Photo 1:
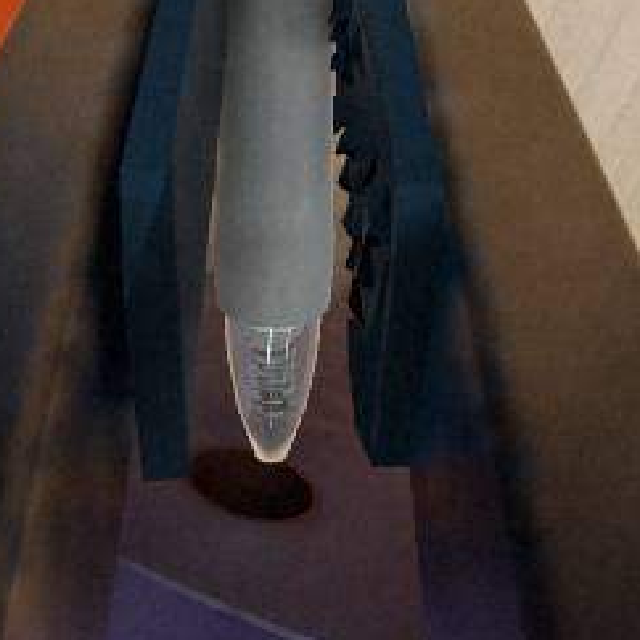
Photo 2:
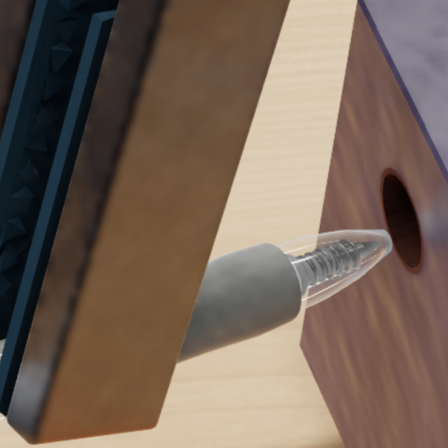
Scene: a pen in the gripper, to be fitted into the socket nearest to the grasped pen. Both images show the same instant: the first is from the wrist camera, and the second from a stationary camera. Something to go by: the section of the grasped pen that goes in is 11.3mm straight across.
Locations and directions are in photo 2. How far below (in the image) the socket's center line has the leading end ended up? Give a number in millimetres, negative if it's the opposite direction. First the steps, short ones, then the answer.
Leading end at (385, 240), socket at (401, 221)
Gap along the axis ≈ 1.8 mm
Pushed straight in, it lands at (397, 237)
Its miss has a component of 14.7 px down in the image
Scale that way ≈ 7.56 px/mm
Offset = 14.7 / 7.56 = 1.9 mm
=> 1.9
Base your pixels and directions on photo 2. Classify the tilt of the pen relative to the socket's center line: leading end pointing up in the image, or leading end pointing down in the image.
up
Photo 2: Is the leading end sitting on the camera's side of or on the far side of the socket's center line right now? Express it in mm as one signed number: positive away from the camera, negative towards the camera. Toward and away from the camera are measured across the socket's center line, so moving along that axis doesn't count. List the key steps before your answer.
Photo 2: leading end at (385, 240), socket at (401, 221)
Photo 1: leading end at (271, 453), socket at (250, 483)
Let g be the gap along the axis, d the offset away from photo 2's camera, and s the offset downward in photo 2
s ≈ 1.9 mm
In photo 2 it looks 2.8 mm out along the axis: 0.95 g + 0.3 d = 2.8
In photo 1 it looks 1.1 mm across the axis (right is positive): 0.68 d - 0.73 s = 1.1
Solving: g = 1.8 mm, d = 3.7 mm
=> 3.7
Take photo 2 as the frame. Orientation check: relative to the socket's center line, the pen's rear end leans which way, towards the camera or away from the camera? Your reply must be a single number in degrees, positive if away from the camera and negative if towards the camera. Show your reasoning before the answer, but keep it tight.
If it were straight, the pen would be seen about 73° from end-on
It's seen about 58° from end-on
Its rear end leans 73 - 58 = 15° towards the camera, so its leading end points away from the camera
=> -15
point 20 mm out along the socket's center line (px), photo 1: (303, 305)
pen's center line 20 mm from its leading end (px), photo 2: (263, 287)
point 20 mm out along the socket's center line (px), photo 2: (260, 260)
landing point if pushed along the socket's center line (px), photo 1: (266, 468)
